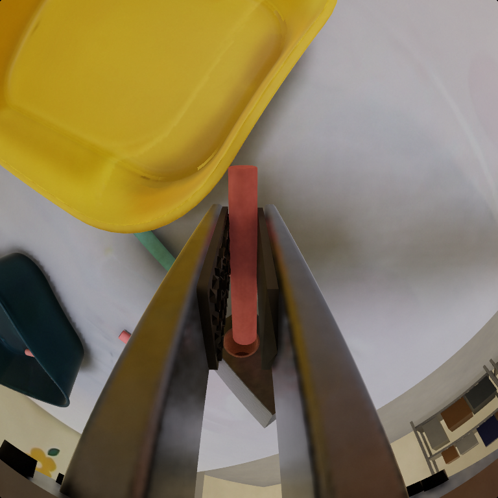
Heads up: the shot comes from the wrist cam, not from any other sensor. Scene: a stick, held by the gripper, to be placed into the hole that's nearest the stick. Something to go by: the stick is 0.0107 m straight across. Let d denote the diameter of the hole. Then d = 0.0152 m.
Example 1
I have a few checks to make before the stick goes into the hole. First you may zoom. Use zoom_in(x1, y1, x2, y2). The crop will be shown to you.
zoom_in(180, 240, 320, 380)
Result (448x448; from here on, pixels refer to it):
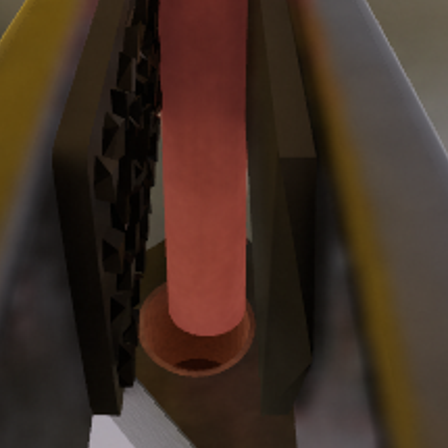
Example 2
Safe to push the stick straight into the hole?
Not yet. Swing the stick's back end 14 degrees nearer to the camera, pivoting on its leading end. Then slide it straight in.
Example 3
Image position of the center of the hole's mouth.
[196, 323]
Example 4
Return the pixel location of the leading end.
[207, 309]
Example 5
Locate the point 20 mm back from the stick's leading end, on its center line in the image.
[205, 202]
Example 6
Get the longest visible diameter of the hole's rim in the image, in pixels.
106 px
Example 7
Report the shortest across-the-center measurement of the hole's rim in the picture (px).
91 px
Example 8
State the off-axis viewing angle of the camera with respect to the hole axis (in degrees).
28 degrees
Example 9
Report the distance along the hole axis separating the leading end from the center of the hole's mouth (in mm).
2.9 mm
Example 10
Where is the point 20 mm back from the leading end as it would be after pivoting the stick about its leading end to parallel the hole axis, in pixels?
[207, 231]
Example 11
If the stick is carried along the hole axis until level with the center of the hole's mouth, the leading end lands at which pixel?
[206, 319]
